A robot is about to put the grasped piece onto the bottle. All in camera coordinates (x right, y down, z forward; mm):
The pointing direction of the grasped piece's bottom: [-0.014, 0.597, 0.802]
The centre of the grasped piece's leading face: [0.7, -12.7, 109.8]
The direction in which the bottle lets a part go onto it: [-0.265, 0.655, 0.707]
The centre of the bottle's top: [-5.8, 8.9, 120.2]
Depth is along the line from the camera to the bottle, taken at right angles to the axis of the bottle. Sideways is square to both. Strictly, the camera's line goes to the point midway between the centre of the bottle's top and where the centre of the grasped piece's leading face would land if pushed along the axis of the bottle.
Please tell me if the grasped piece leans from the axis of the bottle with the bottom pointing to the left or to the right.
right

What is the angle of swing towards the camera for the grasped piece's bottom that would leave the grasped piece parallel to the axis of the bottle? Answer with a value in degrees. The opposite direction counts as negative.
9.6

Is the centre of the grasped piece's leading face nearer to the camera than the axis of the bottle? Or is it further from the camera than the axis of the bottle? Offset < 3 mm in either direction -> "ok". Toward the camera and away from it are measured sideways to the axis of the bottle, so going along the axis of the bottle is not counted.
further
